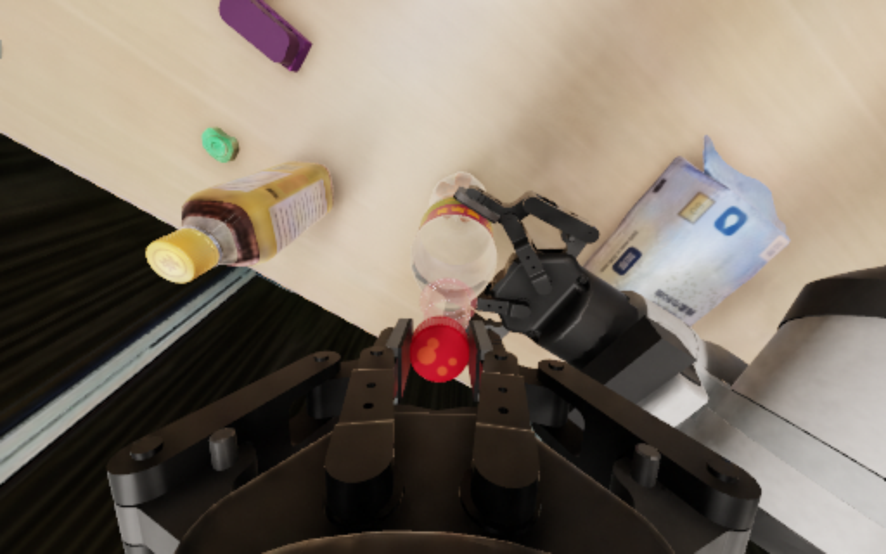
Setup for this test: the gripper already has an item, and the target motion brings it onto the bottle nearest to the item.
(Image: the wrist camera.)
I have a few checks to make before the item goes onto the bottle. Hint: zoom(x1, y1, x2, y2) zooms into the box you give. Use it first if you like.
zoom(330, 240, 510, 420)
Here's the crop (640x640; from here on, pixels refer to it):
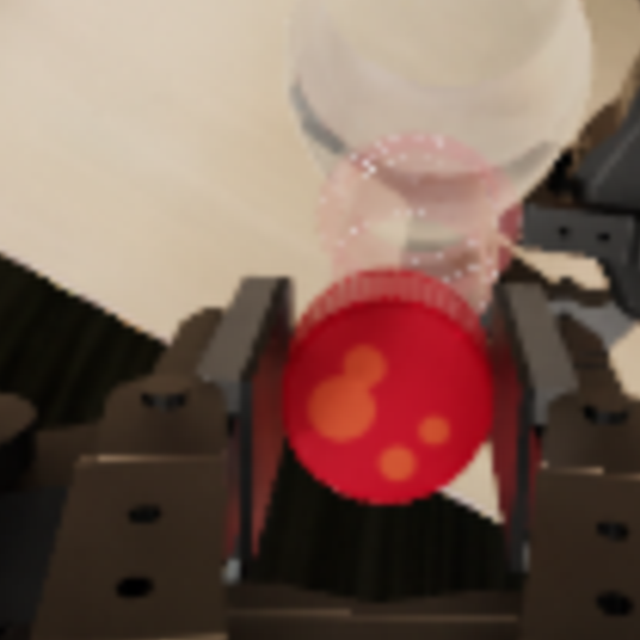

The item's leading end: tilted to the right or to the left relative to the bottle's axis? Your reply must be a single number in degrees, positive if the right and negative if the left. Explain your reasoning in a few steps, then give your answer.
Leading end at (389, 363)
10 mm back along its center line: (388, 389)
If it were straight, that would be at (384, 412)
The difference has a component of 2.5 px to the right
At about 7.25 px/mm, that's 2.5 / 7.25 = 0.3 mm
Its rear end leans asin(0.3 / 10) = 2° that way, so its leading end points to the left
So: -2

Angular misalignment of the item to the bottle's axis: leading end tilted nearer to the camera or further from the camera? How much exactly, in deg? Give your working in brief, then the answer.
Leading end at (389, 363)
10 mm back along its center line: (388, 389)
If it were straight, that would be at (384, 412)
The difference has a component of 20.0 px nearer to the camera
At about 5.41 px/mm, that's 20.0 / 5.41 = 3.7 mm
Its rear end leans asin(3.7 / 10) = 22° that way, so its leading end points further from the camera
So: 22 degrees further

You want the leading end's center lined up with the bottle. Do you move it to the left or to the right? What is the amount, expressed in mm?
2.3 mm right

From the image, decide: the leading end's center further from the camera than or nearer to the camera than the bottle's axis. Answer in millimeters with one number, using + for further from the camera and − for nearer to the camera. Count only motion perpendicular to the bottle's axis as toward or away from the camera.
9.0

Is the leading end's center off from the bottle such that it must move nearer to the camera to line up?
yes
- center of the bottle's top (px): (412, 279)
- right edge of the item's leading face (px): (489, 371)
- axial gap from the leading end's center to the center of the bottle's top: 8.8 mm
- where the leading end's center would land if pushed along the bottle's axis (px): (393, 324)
